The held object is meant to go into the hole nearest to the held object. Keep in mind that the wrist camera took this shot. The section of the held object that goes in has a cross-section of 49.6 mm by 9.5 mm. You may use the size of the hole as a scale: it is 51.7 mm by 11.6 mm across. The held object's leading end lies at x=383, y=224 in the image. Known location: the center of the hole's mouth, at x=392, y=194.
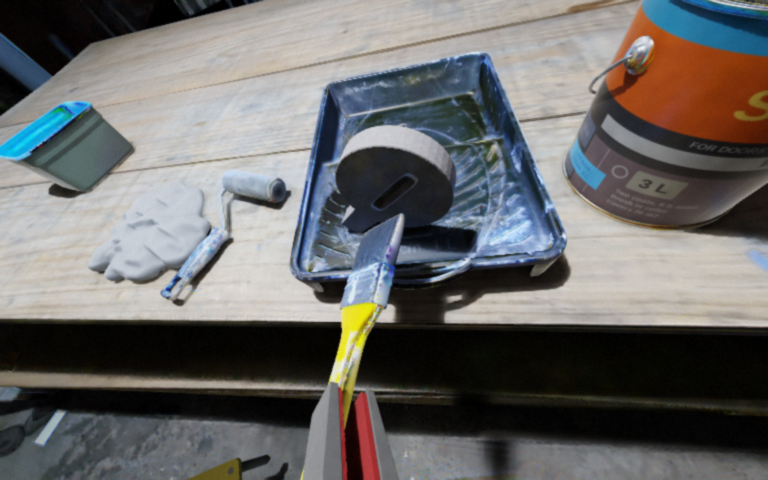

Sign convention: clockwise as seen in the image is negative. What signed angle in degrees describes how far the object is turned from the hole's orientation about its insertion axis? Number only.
-7
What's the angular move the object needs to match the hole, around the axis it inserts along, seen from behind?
7 degrees counterclockwise
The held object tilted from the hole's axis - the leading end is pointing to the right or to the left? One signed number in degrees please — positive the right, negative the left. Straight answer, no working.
-1
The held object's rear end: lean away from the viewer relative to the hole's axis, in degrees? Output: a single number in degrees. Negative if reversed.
-1
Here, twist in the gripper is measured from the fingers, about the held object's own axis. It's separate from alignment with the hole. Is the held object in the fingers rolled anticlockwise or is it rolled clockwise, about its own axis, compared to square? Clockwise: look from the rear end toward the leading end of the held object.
Clockwise
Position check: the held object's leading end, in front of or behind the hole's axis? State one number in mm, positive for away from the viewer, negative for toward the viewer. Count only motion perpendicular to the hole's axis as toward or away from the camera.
+9
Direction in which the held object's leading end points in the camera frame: [0.21, -0.85, 0.49]
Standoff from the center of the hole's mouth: 24 mm
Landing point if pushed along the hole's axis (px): x=390, y=200
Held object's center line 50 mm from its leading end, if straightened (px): x=365, y=284
